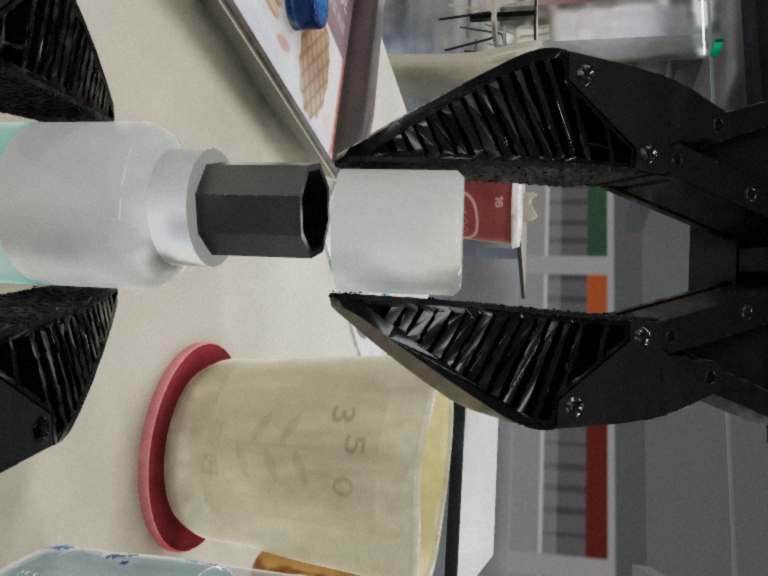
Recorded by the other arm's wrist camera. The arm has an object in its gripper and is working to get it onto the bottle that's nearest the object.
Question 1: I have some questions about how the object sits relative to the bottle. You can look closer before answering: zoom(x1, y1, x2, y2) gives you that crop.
zoom(200, 80, 480, 360)
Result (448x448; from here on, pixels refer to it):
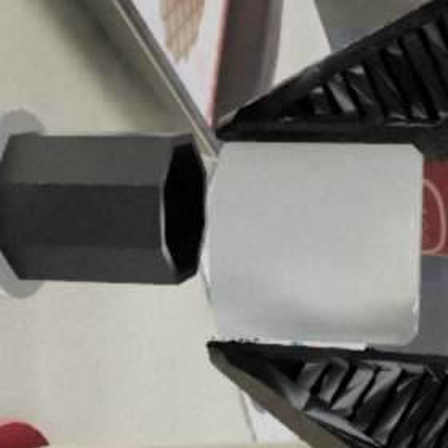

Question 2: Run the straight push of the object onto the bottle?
No. Tilt the object's back end 6 degrees nearer to the camera, pivoting on its leading end. Shift the object 4.4 mm toward the top of the picture. Then slide it straight on.

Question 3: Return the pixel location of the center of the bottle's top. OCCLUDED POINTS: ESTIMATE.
[185, 208]

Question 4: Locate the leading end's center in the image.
[227, 241]

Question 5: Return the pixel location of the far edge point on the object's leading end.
[243, 240]

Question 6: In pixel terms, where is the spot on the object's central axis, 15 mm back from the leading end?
[336, 244]

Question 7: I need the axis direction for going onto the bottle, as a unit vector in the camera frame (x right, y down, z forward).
[-0.97, -0.04, 0.23]

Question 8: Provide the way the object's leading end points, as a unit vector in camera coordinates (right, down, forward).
[-0.99, -0.03, 0.12]

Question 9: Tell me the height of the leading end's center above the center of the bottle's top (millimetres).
6.2

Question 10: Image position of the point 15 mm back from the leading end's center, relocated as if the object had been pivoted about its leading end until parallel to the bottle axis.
[334, 244]

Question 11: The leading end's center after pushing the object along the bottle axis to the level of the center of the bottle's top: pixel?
[184, 240]

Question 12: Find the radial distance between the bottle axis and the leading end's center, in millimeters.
4.4
